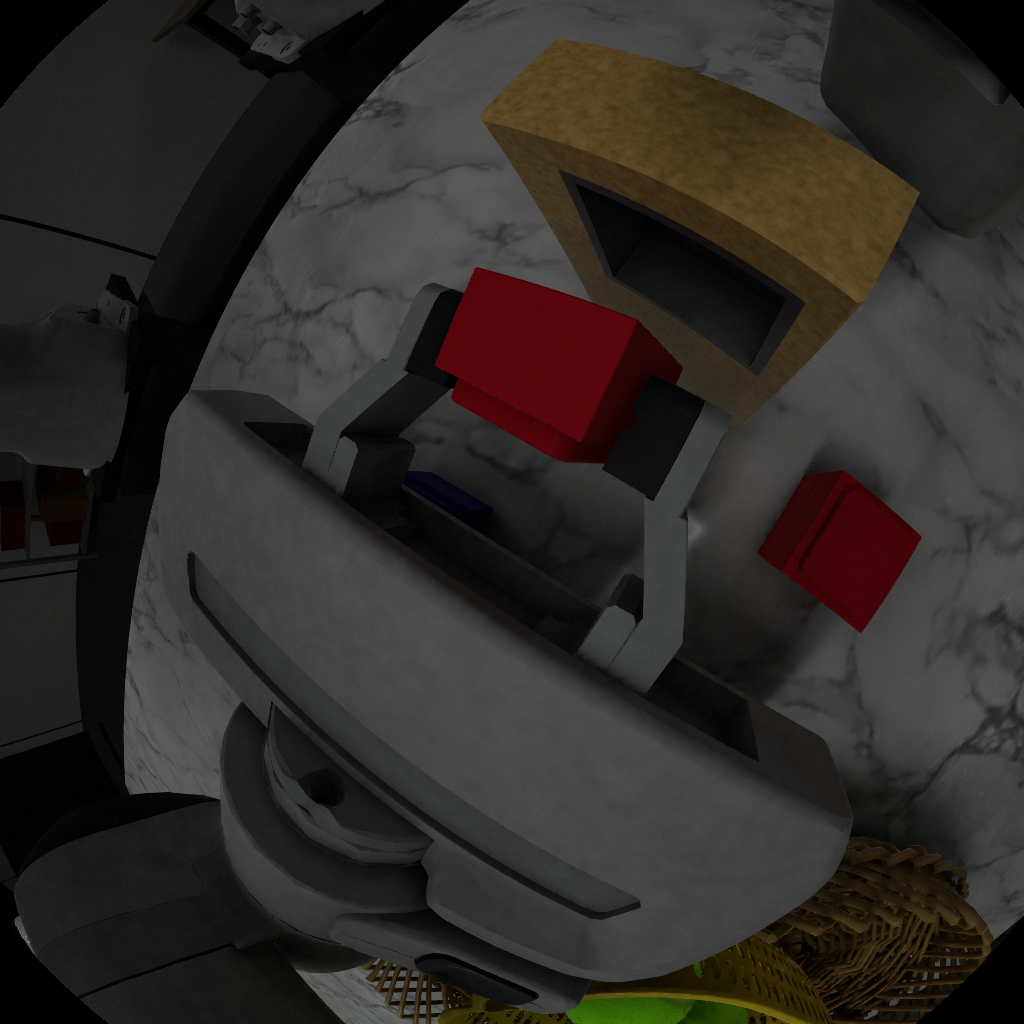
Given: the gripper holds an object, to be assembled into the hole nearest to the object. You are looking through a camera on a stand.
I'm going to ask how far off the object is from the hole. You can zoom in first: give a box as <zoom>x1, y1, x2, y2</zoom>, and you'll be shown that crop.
<zoom>350, 110, 880, 640</zoom>
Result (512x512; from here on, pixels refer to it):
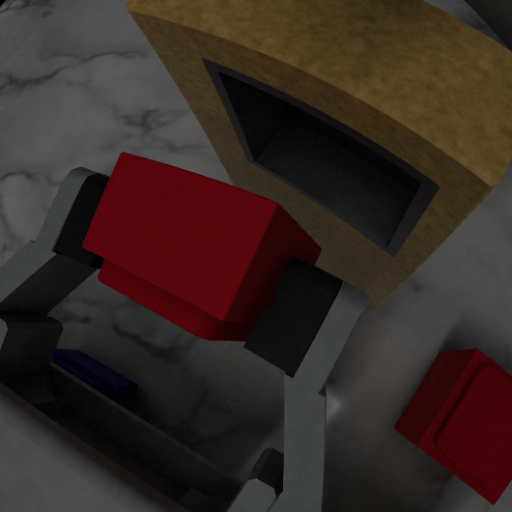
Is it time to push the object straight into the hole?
No. Tilt the object's tail end 11.5° left and 4.1° to the near side, pivoting on its leading end. Turn it 8.7° clockwise, as seen from its tail end. Shift the object 9 mm right and 8 mm to the near side. Then guide it straight in.
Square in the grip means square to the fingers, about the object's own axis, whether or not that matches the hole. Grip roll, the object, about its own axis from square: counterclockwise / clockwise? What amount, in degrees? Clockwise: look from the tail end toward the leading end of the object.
10.6° counterclockwise
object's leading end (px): (230, 199)
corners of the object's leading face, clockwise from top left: (120, 150), (278, 202), (322, 249), (201, 198)
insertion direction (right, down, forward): [0.57, -0.78, -0.26]
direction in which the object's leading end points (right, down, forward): [0.39, -0.86, -0.34]
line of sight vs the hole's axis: 69.1°
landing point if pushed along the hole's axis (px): (269, 148)
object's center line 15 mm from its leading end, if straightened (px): (184, 262)
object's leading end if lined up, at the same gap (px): (276, 222)
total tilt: 12.2°
